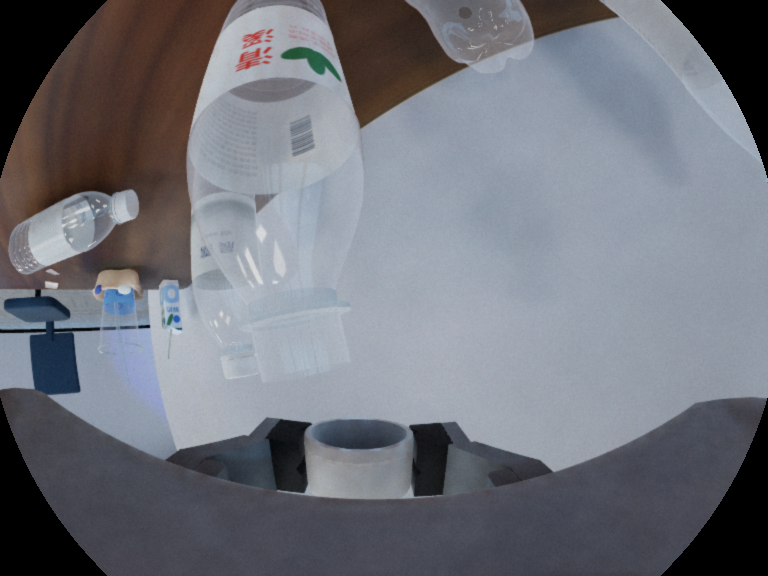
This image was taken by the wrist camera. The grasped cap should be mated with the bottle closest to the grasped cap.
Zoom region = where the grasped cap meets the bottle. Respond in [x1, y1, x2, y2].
[200, 190, 490, 480]
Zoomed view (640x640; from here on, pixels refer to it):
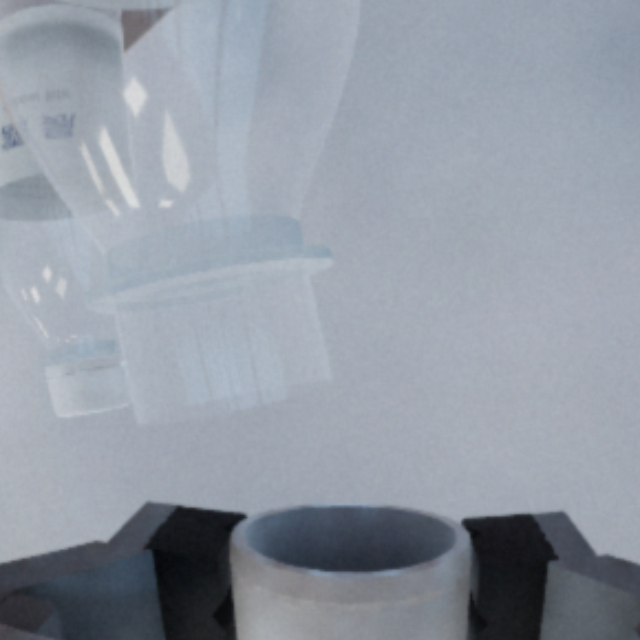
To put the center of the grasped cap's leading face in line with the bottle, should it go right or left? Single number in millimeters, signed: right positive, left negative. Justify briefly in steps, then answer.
Leading end at [350, 533], bottle at [210, 292]
Gap along the axis ≈ 34.8 mm
Pushed straight on, it lands at [286, 275]
Its miss has a component of 77.0 px right
Scale that way ≈ 7.7 px/mm
Offset = 77.0 / 7.7 = 10.0 mm
Answer: -10.0
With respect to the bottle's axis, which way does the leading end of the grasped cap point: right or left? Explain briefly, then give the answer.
Leading end at [350, 533]
10 mm back along its center line: [351, 601]
If it were straight, that would be at [369, 599]
The difference has a component of 18.4 px left
At about 7.5 px/mm, that's 18.4 / 7.5 = 2.5 mm
Its tail end leans asin(2.5 / 10) = 14° that way, so its leading end points right
Answer: Right
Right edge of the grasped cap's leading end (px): [465, 526]
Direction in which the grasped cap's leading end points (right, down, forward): [0.01, -0.98, 0.20]
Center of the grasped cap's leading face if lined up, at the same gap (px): [275, 548]
